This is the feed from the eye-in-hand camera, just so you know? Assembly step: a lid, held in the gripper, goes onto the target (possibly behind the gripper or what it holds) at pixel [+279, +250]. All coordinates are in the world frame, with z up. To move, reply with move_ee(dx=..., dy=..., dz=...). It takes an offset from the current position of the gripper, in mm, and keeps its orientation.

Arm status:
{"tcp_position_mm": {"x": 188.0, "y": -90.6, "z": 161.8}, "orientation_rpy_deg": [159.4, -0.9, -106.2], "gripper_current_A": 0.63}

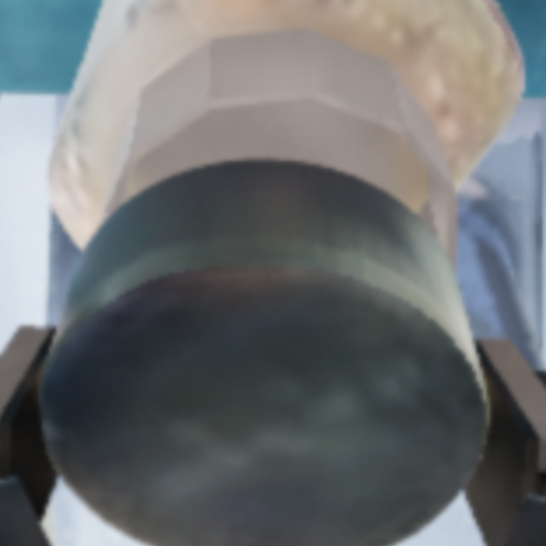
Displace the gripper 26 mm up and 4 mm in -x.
move_ee(dx=-4.0, dy=0.0, dz=26.0)

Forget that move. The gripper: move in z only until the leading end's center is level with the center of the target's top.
move_ee(dx=0.0, dy=0.0, dz=-3.6)
